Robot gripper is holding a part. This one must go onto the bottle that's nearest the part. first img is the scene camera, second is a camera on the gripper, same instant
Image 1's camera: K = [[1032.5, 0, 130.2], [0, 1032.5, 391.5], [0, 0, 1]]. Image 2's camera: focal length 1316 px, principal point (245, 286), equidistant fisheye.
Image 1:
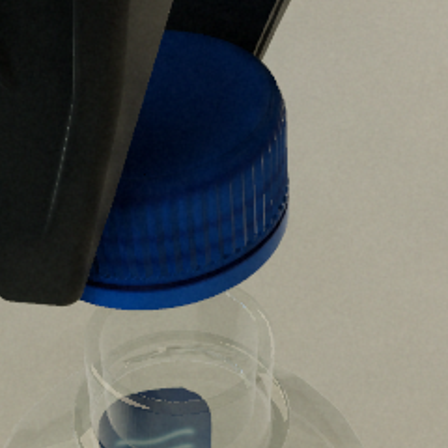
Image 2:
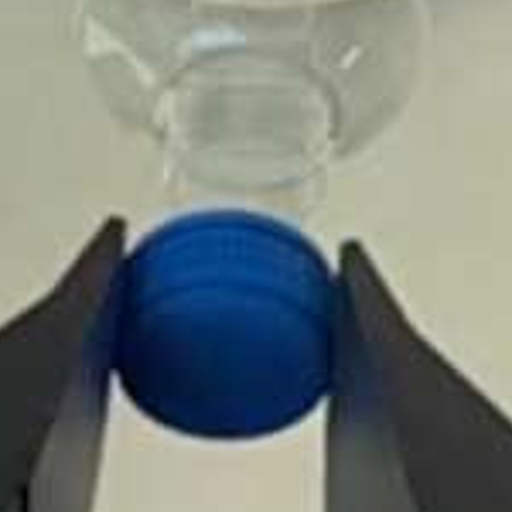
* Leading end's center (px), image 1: (154, 218)
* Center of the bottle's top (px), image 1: (178, 338)
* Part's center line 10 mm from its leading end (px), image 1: (146, 149)
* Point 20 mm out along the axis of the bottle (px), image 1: (176, 229)
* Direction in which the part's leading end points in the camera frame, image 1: [0.12, 0.66, 0.75]
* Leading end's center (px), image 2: (227, 291)
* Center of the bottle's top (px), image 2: (245, 191)
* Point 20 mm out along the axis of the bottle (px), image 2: (242, 284)
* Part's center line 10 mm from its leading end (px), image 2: (225, 340)
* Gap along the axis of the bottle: 23 mm
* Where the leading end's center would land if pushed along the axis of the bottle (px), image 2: (231, 183)
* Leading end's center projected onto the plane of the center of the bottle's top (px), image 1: (160, 345)
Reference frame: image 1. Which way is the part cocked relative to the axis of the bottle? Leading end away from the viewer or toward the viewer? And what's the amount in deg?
2° toward
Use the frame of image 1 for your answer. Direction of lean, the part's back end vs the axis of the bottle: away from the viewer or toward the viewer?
Away
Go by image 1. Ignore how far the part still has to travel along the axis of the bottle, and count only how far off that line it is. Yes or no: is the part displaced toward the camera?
Yes
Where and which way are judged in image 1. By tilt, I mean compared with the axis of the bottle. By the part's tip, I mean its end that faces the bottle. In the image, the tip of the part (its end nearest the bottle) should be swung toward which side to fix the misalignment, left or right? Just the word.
left
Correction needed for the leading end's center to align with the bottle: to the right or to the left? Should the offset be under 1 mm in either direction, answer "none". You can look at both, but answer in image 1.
Right
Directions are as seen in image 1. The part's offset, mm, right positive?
-3 mm
